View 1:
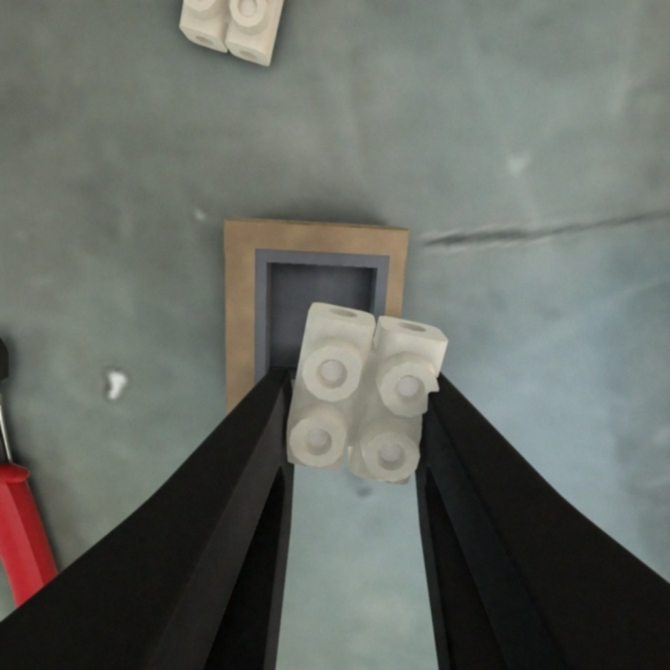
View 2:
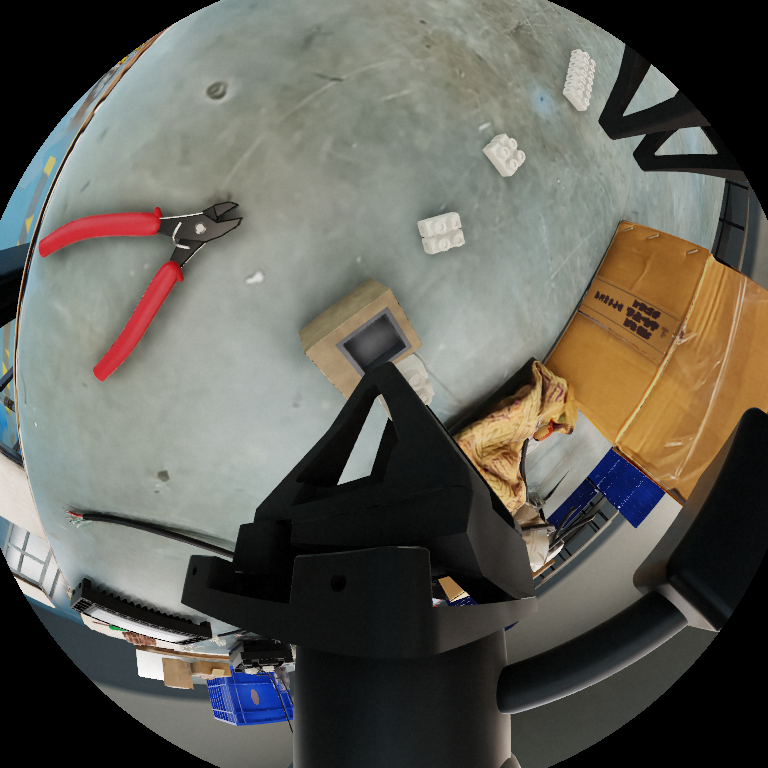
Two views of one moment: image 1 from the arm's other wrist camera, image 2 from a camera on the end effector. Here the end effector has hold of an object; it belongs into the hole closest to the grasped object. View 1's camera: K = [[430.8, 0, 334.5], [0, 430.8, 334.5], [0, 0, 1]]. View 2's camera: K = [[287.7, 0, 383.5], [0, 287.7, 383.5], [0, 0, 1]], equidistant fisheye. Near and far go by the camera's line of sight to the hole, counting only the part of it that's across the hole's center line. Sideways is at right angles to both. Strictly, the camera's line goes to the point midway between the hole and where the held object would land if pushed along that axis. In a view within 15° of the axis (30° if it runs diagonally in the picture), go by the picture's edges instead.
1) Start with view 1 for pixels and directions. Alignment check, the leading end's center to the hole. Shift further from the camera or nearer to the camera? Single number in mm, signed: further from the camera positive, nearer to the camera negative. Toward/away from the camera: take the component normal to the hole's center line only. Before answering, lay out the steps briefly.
View 1: leading end at (360, 379), hole at (319, 324)
View 2: leading end at (397, 382), hole at (375, 345)
Let g be the gap along the axis, d the offset away from view 1's camera, and s the offset to the right in view 1
s ≈ 7.1 mm
In view 1 it looks 9.0 mm out along the axis: 0.24 g + 0.96 d - 0.14 s = 9.0
In view 2 it looks 19.7 mm out along the axis: 0.52 g + 0.05 d + 0.86 s = 19.7
Solving: g = 25.8 mm, d = 4.0 mm
=> -4.0

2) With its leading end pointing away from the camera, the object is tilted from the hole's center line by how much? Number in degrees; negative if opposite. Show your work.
If it were straight, the object would be seen about 22° from end-on
It's seen about 20° from end-on
Its rear end leans 22 - 20 = 2° nearer to the camera, so its leading end points further from the camera
=> +2

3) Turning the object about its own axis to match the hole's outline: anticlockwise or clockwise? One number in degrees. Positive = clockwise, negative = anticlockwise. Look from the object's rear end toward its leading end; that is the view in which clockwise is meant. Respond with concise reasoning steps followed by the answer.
Across its leading end, its midline runs from (301, 367) to (418, 391)
Matched to the hole, that would run from (300, 376) to (420, 383)
So it's rolled about 8° clockwise
=> -8

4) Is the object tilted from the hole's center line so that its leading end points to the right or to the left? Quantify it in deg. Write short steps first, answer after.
Leading end at (360, 379)
10 mm back along its center line: (361, 403)
If it were straight, that would be at (365, 404)
The difference has a component of 3.8 px to the left
At about 6.72 px/mm, that's 3.8 / 6.72 = 0.6 mm
Its rear end leans asin(0.6 / 10) = 3° that way, so its leading end points to the right
=> right, 3°

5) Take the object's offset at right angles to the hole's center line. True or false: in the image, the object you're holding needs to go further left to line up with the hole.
True

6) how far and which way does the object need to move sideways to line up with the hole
7.1 mm left
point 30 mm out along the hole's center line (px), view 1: (316, 370)
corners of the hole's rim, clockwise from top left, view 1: (266, 262), (377, 267), (368, 382), (265, 378)
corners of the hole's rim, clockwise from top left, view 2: (342, 345), (385, 313), (406, 346), (367, 375)
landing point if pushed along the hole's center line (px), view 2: (378, 358)
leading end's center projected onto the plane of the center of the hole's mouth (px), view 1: (351, 338)
